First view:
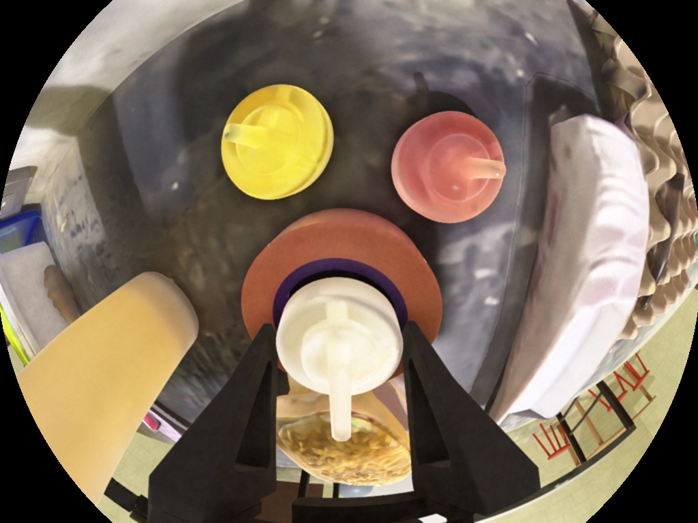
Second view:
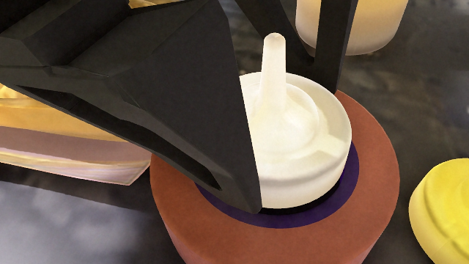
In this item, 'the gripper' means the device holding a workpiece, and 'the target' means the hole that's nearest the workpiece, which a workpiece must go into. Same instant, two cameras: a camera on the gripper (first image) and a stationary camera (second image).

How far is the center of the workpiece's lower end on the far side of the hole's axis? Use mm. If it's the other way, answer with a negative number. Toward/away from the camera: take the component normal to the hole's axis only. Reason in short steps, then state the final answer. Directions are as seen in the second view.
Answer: The second view: leading end at [271, 146], hole at [271, 152]
The first view: leading end at [339, 331], hole at [339, 325]
Let g be the gap along the axis, d the offset away from the second view's camera, and s the offset to the right in the second view
s ≈ -0.2 mm
In the second view it looks 2.4 mm out along the axis: 0.6 g + 0.8 d = 2.4
In the first view it looks 0.2 mm across the axis (right is positive): -0.84 d - 0.54 s = 0.2
Solving: g = 4.1 mm, d = -0.1 mm
Final answer: -0.1
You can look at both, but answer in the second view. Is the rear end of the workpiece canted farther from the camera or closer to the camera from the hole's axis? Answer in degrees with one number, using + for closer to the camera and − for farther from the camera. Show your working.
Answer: If it were straight, the workpiece would be seen about 38° from end-on
It's seen about 33° from end-on
Its rear end leans 38 - 33 = 5° closer to the camera, so its leading end points farther from the camera
Final answer: 5
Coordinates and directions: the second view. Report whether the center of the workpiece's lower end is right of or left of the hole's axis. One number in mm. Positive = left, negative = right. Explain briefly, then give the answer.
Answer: Leading end at [271, 146], hole at [271, 152]
Gap along the axis ≈ 4.2 mm
Pushed straight in, it lands at [271, 153]
Its miss has a component of 0.4 px left
Scale that way ≈ 2.47 px/mm
Offset = 0.4 / 2.47 = 0.2 mm
Final answer: 0.2
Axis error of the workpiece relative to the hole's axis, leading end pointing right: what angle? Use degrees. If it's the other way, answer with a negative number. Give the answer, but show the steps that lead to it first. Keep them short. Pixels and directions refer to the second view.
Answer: Leading end at [271, 146]
50 mm back along its center line: [274, 49]
If it were straight, that would be at [277, 41]
The difference has a component of 2.4 px left
At about 3.52 px/mm, that's 2.4 / 3.52 = 0.7 mm
Its rear end leans asin(0.7 / 50) = 1° that way, so its leading end points right
Final answer: 1
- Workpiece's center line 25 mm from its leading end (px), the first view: [339, 371]
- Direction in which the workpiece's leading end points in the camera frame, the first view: [-0.04, -0.36, 0.93]
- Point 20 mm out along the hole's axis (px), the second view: [273, 119]
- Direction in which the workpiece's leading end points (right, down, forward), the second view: [0.07, 0.58, 0.81]
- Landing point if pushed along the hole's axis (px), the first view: [340, 326]
